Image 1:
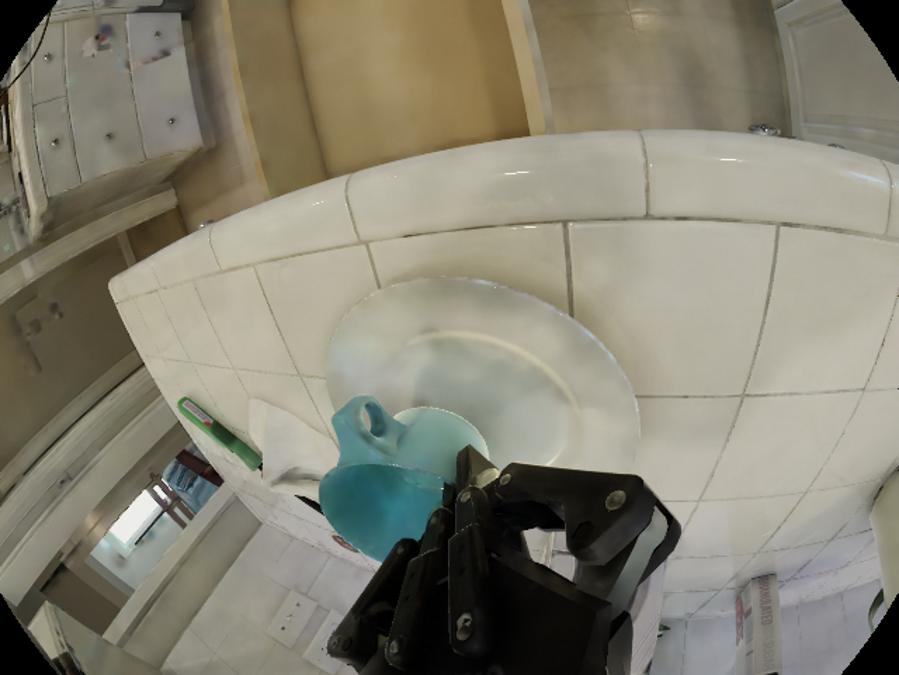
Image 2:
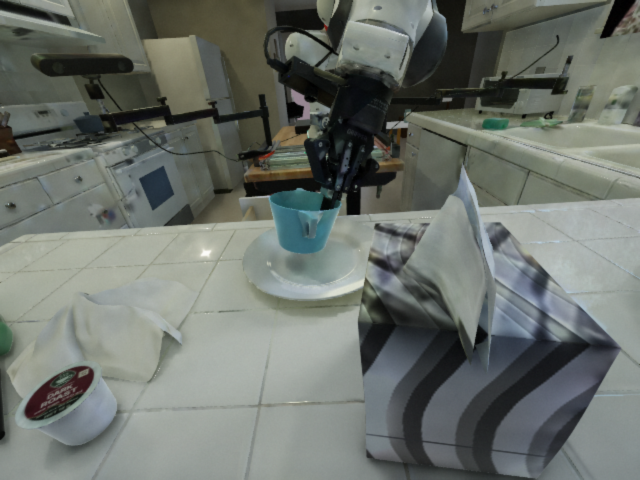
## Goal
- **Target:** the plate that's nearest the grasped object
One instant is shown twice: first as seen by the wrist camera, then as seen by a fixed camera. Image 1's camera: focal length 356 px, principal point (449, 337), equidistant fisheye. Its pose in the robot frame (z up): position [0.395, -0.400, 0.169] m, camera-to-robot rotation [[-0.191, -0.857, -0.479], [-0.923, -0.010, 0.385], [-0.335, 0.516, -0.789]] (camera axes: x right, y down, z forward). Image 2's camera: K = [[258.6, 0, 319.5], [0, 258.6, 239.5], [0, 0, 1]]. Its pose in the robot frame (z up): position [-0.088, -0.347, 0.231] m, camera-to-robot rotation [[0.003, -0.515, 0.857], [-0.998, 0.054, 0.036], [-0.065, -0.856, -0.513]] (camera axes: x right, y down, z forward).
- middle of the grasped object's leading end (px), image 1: (435, 448)
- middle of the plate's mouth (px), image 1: (465, 435)
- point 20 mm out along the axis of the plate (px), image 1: (455, 458)
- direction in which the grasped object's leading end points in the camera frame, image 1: [0.21, -0.40, 0.89]
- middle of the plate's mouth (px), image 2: (314, 248)
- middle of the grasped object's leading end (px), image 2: (302, 243)
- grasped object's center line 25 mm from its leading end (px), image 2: (303, 227)
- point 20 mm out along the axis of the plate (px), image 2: (313, 236)
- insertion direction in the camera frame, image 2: [0.07, 0.86, 0.51]
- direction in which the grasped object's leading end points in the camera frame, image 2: [-0.09, 0.91, 0.41]
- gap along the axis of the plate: 11.4 mm
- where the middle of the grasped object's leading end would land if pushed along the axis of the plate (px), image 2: (302, 250)
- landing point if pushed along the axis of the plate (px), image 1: (441, 435)

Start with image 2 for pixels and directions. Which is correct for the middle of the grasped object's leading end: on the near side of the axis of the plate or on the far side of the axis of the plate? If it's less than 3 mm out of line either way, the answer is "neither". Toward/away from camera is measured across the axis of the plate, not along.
neither

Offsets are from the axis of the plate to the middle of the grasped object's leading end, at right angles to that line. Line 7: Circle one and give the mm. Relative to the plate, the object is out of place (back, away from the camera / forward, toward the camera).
Forward, toward the camera, 1.9 mm

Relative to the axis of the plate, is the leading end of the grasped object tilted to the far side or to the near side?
near side
